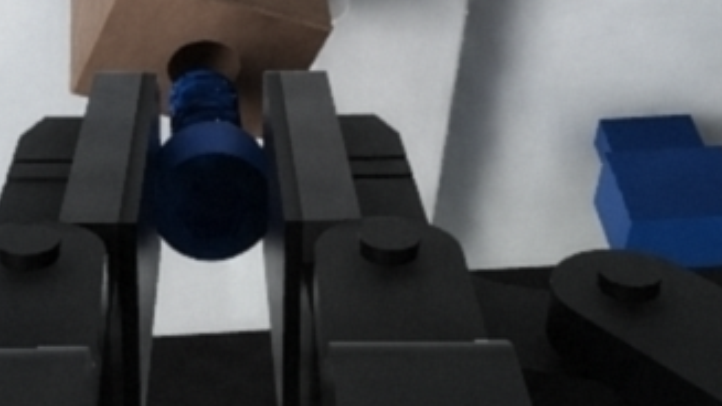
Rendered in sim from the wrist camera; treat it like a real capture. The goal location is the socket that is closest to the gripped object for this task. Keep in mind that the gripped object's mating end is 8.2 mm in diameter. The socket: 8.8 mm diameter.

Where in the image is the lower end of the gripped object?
[203, 99]
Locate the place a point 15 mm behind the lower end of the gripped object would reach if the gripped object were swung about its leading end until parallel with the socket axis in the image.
[211, 189]
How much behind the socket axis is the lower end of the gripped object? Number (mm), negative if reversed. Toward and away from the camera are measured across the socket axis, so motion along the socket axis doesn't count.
2
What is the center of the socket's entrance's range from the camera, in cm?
17.9 cm
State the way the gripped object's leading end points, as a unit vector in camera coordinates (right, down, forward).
[-0.11, -0.34, 0.93]
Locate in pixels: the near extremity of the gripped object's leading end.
[200, 67]
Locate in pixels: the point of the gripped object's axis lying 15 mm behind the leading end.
[208, 152]
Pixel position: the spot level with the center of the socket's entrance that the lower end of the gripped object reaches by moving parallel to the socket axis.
[201, 78]
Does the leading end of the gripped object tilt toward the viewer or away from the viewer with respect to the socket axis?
Away
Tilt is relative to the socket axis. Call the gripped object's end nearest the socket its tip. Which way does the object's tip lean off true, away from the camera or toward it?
Away
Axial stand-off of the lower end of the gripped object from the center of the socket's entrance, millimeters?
4 mm
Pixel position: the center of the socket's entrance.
[203, 68]
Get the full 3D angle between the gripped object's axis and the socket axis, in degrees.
19
